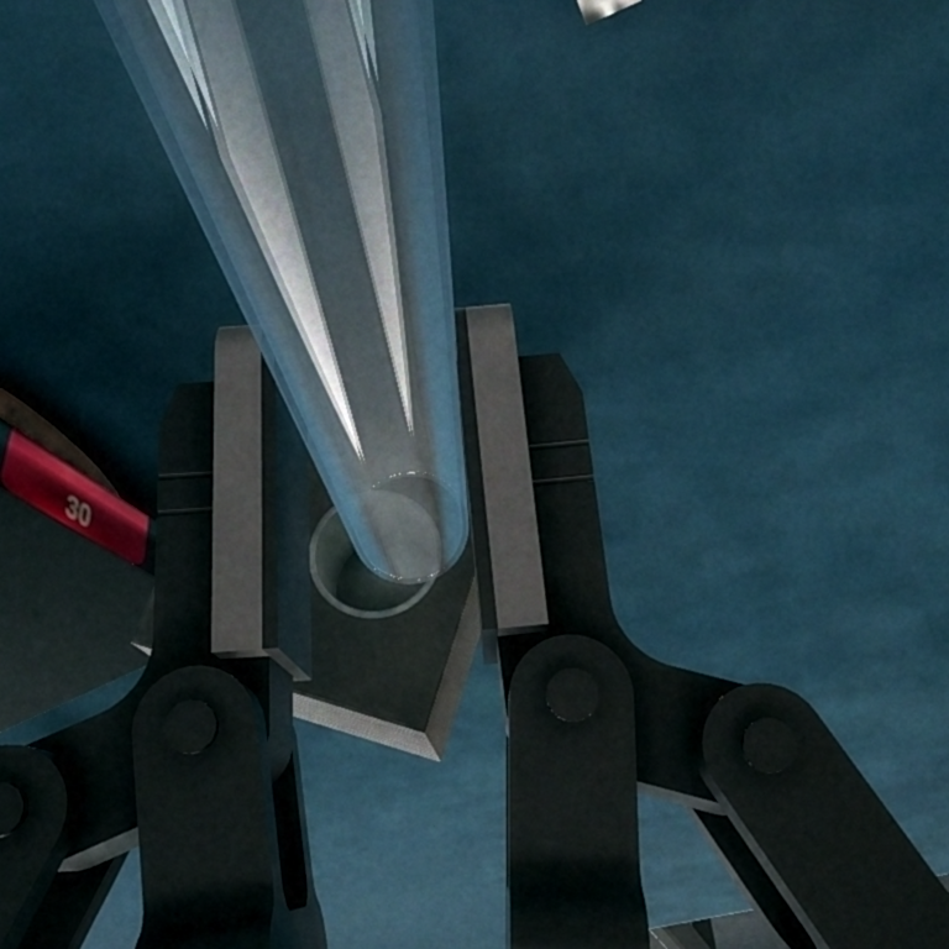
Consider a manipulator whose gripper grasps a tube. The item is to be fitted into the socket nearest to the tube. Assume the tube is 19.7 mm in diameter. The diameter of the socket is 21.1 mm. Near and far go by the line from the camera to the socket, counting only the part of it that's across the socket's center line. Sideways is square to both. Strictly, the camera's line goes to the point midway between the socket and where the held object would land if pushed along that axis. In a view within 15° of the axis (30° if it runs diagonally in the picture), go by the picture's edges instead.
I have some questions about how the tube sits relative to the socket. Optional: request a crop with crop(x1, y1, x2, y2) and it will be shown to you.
crop(180, 200, 640, 660)
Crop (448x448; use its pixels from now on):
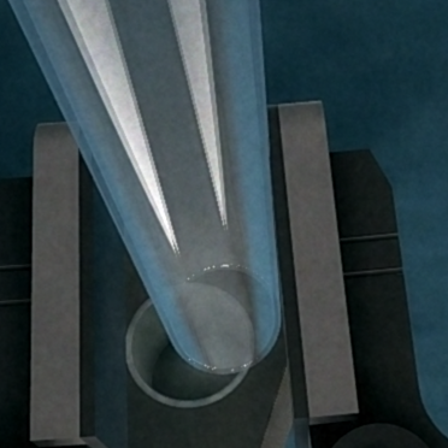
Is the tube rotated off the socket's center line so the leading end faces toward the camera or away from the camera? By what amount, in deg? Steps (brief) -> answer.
Leading end at (224, 318)
50 mm back along its center line: (197, 218)
If it were straight, that would be at (188, 197)
The difference has a component of 22.5 px toward the camera
At about 7.01 px/mm, that's 22.5 / 7.01 = 3.2 mm
Its back end leans asin(3.2 / 50) = 4° that way, so its leading end points away from the camera
=> Away, 4°
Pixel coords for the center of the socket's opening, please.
(189, 343)
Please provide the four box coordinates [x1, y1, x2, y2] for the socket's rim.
[131, 288, 248, 400]
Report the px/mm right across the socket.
5.6
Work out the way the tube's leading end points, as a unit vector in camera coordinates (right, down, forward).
[0.01, 0.30, 0.95]
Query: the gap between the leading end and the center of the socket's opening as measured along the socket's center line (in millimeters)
8.8 mm
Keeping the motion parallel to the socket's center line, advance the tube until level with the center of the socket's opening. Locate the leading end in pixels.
(228, 334)
